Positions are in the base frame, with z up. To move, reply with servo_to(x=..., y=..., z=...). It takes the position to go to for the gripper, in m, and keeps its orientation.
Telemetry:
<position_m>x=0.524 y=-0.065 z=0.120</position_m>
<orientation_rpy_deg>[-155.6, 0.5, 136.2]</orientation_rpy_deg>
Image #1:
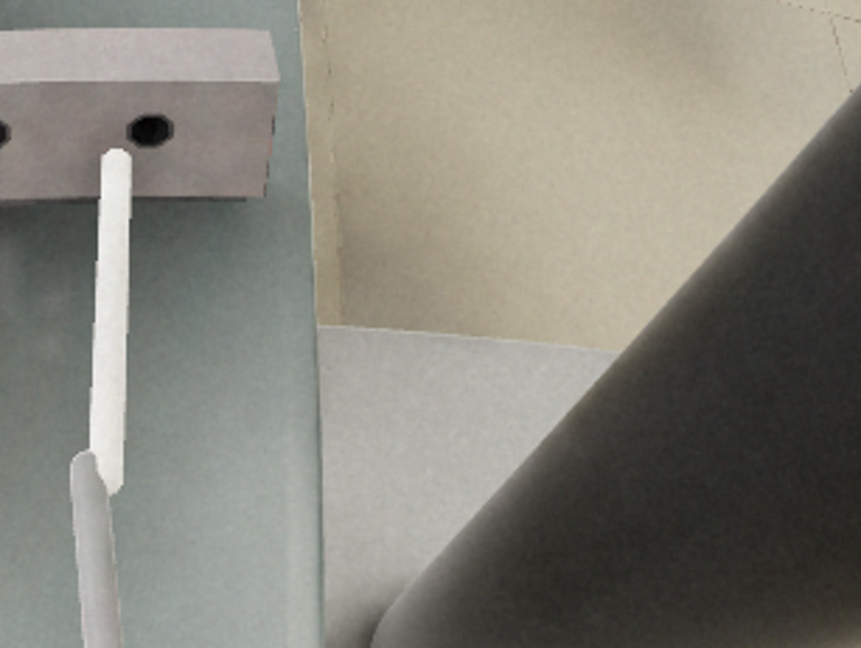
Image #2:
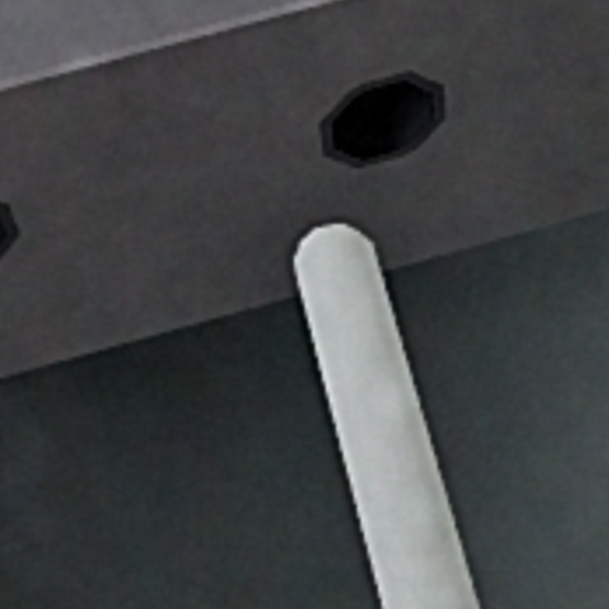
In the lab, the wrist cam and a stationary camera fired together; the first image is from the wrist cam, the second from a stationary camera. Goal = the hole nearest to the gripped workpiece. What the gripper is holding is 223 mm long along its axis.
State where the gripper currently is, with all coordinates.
x=0.524 y=-0.065 z=0.120
